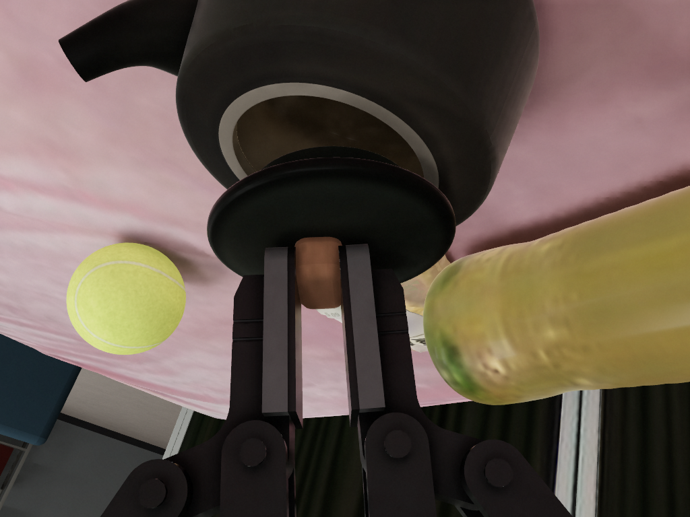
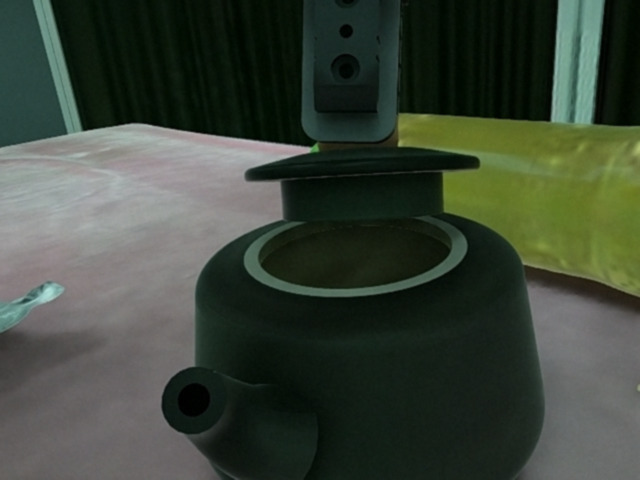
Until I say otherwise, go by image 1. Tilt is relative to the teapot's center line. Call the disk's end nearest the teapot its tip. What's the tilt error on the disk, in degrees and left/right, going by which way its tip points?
15° left

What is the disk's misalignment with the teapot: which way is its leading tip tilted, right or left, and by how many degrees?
Left, 15 degrees

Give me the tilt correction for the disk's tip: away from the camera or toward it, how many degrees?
Toward the camera, 3°

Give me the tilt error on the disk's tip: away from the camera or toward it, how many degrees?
Away from the camera, 3°

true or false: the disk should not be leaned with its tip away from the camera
true

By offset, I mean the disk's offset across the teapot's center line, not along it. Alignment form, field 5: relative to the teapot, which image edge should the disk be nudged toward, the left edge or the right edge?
Left edge

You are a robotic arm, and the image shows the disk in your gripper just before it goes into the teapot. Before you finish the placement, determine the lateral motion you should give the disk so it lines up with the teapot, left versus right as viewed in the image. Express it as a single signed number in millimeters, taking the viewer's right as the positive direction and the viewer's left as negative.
-3.4 mm

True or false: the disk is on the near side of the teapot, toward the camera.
False

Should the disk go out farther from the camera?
No
